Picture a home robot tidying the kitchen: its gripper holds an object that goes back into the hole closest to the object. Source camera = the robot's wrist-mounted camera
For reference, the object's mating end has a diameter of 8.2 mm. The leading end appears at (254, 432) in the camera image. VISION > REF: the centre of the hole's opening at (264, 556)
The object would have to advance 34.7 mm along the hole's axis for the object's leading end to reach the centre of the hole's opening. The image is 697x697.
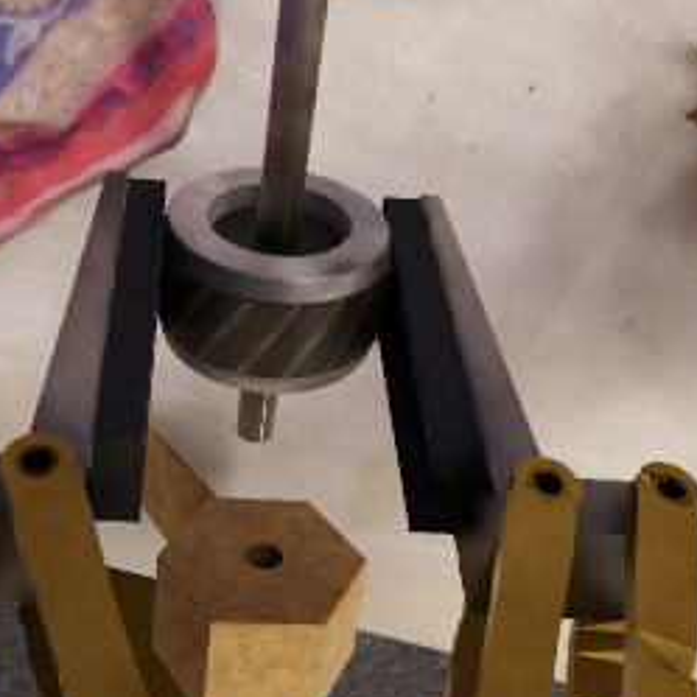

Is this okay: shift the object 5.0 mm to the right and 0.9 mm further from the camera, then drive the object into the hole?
No. Tilt the object's rear end 7° further from the camera, pivoting on its leading end. Then make that move, and push it straight in.
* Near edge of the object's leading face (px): (253, 445)
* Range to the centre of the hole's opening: 24.2 cm
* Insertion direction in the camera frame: [-0.09, 0.90, 0.42]
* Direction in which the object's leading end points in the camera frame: [-0.10, 0.84, 0.53]
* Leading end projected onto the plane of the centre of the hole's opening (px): (242, 556)
